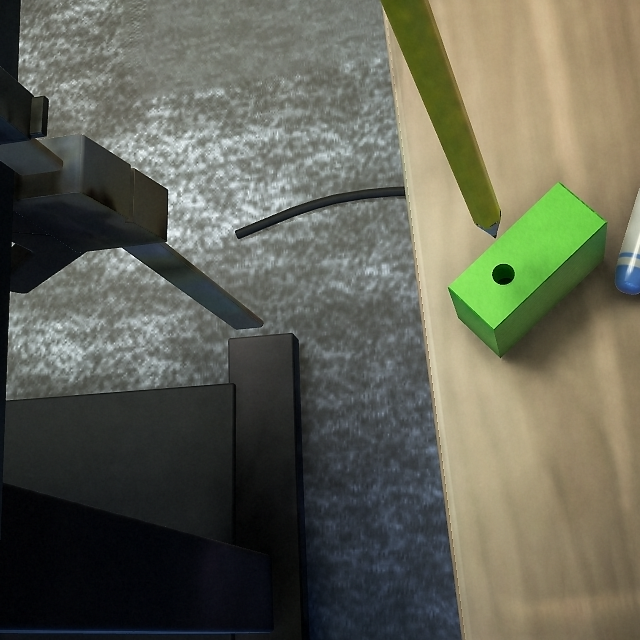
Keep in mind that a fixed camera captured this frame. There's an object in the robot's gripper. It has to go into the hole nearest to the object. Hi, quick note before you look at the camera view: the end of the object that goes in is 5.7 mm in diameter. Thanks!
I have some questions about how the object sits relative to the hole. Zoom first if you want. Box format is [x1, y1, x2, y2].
[450, 190, 570, 310]
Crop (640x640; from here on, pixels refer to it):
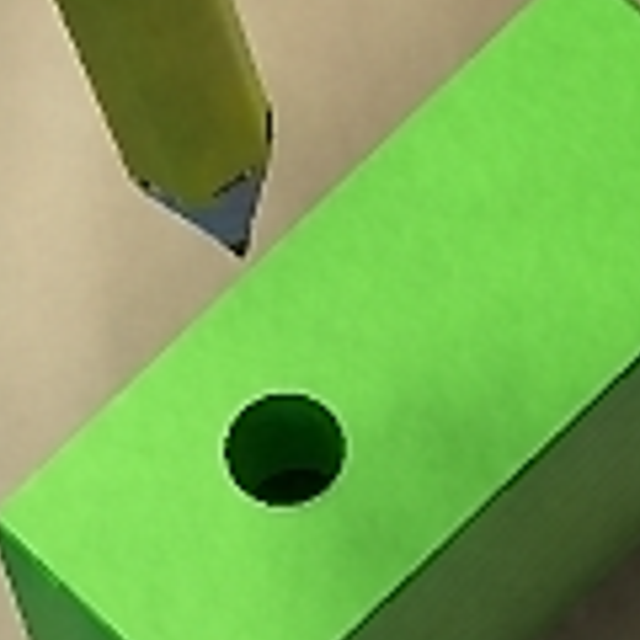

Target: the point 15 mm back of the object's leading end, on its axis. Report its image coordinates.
[200, 145]

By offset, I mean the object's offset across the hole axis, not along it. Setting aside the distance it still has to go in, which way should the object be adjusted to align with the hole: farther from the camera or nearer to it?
Nearer

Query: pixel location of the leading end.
[241, 252]

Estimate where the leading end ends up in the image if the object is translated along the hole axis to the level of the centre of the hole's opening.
[259, 349]

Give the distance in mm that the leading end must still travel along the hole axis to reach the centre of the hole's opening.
14.2 mm

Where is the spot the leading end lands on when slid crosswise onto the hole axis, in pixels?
[268, 356]

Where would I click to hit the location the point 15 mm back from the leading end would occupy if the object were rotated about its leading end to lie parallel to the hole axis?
[220, 139]

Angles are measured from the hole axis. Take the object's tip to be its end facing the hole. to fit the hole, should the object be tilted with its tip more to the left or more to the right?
left

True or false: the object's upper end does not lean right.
true

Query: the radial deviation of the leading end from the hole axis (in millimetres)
5.8 mm
